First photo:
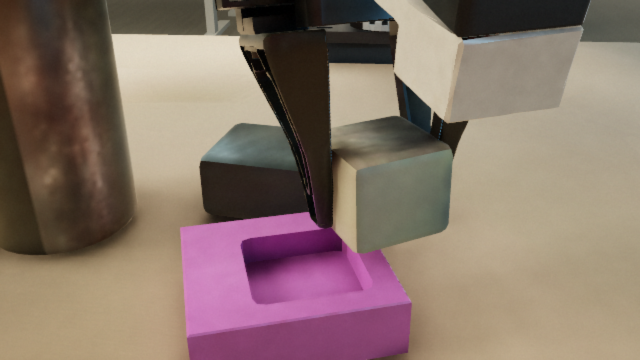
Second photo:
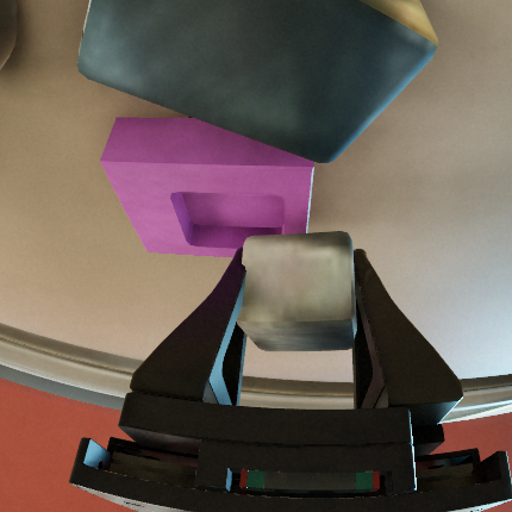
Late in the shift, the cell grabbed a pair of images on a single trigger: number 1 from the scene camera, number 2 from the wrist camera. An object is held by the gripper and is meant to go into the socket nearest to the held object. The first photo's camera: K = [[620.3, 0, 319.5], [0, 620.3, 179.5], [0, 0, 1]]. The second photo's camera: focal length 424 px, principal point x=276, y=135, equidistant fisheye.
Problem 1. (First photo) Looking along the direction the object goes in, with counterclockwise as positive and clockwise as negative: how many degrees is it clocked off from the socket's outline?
10°
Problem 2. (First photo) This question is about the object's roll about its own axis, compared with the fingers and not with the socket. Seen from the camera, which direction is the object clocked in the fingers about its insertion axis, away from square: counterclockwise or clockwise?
counterclockwise
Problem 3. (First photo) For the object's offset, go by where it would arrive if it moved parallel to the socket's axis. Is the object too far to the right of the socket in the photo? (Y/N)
Y
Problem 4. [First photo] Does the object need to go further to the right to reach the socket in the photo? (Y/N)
N
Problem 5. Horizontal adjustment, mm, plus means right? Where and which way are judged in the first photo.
-28.9 mm
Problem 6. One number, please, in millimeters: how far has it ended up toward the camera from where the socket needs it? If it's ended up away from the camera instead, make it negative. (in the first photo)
-8.2 mm
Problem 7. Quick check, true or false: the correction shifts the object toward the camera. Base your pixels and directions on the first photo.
True
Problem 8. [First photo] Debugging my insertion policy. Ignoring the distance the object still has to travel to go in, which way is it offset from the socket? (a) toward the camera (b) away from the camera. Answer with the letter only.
b
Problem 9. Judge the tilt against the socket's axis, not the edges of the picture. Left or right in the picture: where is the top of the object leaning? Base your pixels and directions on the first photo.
Left
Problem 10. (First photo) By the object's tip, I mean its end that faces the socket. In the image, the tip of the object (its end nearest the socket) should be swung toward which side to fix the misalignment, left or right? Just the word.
left
